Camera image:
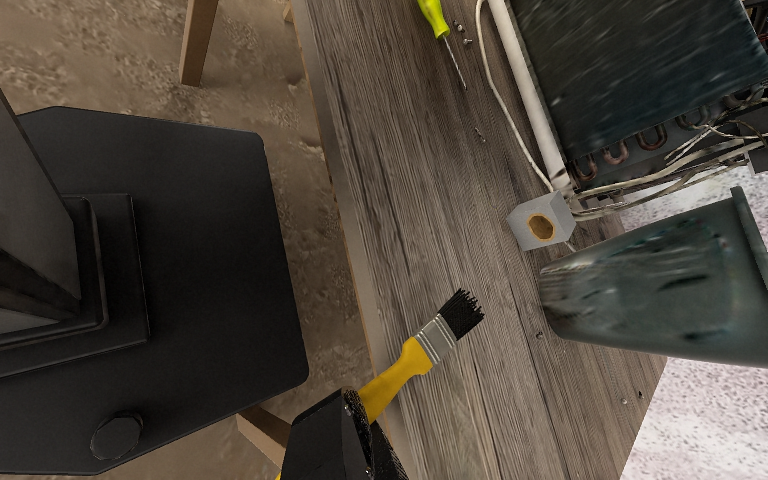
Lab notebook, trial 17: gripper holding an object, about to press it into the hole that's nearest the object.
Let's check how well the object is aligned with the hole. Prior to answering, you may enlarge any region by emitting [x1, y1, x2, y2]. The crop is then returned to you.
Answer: [340, 120, 630, 410]
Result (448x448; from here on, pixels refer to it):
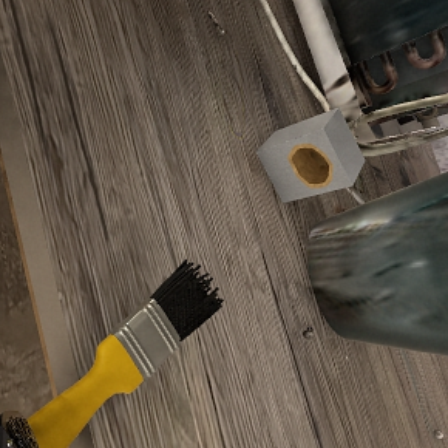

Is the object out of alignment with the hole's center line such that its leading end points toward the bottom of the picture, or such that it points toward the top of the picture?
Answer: Up

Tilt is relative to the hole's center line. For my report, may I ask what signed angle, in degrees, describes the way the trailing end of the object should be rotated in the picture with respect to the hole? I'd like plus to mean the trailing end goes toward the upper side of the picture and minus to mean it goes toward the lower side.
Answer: +10°

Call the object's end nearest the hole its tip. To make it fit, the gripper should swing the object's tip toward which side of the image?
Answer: Left

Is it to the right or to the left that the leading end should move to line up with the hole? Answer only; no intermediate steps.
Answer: Right

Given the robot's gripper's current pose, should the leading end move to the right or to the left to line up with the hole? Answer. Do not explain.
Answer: Right

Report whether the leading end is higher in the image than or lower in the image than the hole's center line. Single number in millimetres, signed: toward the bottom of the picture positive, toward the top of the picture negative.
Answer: -12.1

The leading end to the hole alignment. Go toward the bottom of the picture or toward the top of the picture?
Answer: Down

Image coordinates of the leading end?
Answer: (204, 281)

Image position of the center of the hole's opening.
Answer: (311, 165)

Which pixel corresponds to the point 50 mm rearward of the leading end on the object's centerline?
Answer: (137, 347)

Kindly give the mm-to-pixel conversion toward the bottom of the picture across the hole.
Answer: 1.2

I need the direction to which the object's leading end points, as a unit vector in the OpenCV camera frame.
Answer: [0.74, -0.51, 0.44]

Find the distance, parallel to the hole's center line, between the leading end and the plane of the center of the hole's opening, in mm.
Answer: 176.0 mm

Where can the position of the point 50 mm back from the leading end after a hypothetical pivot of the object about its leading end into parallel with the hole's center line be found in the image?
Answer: (155, 347)

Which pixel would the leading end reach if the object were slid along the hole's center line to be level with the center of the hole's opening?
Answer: (304, 148)
